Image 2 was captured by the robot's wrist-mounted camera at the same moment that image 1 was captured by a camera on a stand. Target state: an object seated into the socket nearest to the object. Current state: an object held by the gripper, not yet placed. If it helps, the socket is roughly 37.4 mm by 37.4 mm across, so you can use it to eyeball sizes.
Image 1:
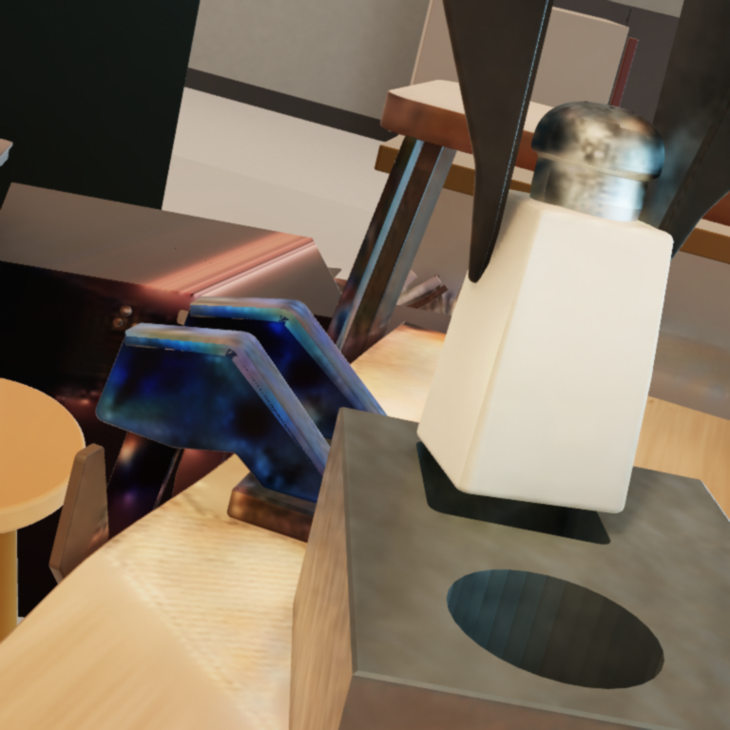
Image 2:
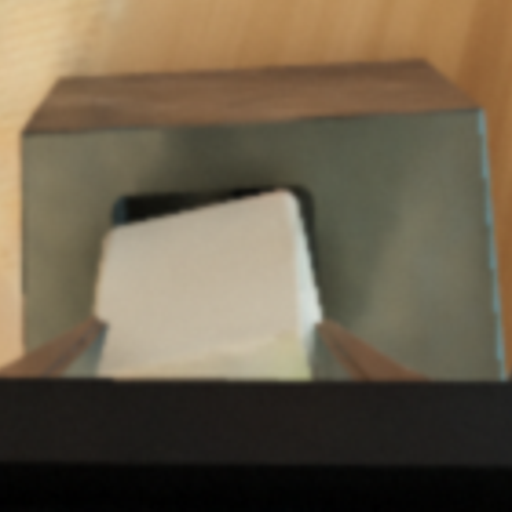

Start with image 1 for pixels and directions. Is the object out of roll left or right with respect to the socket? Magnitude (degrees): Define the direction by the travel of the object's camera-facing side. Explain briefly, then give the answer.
Across its leading end, its midline runs from x=433, y=461 to x=594, y=484
Matched to the socket, that would run from x=431, y=456 to x=597, y=488
So it's rolled about 9° right
Answer: 9 deg right
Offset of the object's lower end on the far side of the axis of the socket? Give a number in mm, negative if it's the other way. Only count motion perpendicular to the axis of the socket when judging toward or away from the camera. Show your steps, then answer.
Image 1: leading end at x=515, y=473, socket at x=508, y=490
Image 2: leading end at x=218, y=312, socket at x=216, y=298
Let g be the gap along the axis, d the offset away from image 1's camera, and s the offset to the right in image 1
s ≈ 0.3 mm
In image 1 it looks 3.7 mm out along the axis: 0.93 g + 0.36 d = 3.7
In image 2 it looks 2.3 mm out along the axis: 0.37 g - 0.9 d + 0.22 s = 2.3
Solving: g = 4.3 mm, d = -0.7 mm
Answer: -0.7
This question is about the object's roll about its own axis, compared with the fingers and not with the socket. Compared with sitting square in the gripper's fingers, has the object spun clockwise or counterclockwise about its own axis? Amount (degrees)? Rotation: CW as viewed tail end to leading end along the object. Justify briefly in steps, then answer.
Across its leading end, its midline runs from x=433, y=461 to x=594, y=484
Square in the fingers, that would run from x=430, y=455 to x=598, y=490
So it's rolled about 12° counterclockwise
Answer: 12 deg counterclockwise
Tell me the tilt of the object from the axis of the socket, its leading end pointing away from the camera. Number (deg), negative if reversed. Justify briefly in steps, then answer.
If it were straight, the object would be seen about 70° from end-on
It's seen about 73° from end-on
Its tail end leans 73 - 70 = 3° away from the camera, so its leading end points towards the camera
Answer: -3
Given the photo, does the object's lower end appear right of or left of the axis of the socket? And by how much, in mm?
0.3 mm right
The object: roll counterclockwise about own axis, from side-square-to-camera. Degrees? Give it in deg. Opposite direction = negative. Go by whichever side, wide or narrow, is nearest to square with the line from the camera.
23
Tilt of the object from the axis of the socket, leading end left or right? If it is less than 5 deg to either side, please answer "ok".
ok
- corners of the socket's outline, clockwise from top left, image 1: x=414, y=439, x=577, y=472, x=613, y=546, x=428, y=510
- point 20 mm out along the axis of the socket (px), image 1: x=533, y=401
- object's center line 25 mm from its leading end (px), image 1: x=544, y=358
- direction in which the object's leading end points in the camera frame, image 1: [-0.21, 0.95, 0.23]
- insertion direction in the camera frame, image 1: [-0.22, 0.93, 0.30]
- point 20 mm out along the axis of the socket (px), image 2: x=218, y=349
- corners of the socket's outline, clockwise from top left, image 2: x=110, y=196, x=312, y=185, x=325, y=402, x=117, y=415
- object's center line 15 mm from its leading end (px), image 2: x=218, y=345
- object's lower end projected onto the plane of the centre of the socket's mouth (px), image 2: x=217, y=302
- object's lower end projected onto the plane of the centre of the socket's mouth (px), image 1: x=509, y=491
